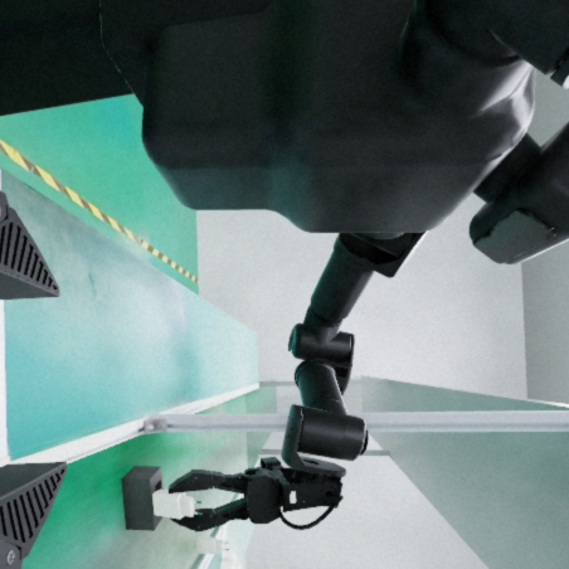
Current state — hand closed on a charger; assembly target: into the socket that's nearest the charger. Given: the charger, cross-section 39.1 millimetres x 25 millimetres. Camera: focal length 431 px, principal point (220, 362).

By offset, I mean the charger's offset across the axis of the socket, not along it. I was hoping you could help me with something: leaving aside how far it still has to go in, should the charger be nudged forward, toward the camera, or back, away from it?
back
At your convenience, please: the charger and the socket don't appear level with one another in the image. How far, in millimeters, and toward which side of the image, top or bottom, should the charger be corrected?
Toward the top, 13.0 mm
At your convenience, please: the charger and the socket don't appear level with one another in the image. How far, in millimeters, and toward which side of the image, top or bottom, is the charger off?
Toward the bottom, 13.0 mm
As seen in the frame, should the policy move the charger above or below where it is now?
Above
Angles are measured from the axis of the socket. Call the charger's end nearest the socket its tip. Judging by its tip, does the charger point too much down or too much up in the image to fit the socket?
up
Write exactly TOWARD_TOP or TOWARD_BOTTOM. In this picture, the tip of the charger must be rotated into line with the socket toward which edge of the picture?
TOWARD_BOTTOM
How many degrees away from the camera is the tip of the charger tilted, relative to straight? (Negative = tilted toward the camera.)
16°
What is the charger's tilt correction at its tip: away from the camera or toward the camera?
The tip needs 16° toward the camera.
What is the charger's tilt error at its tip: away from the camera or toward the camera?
The tip is off by 16° away from the camera.
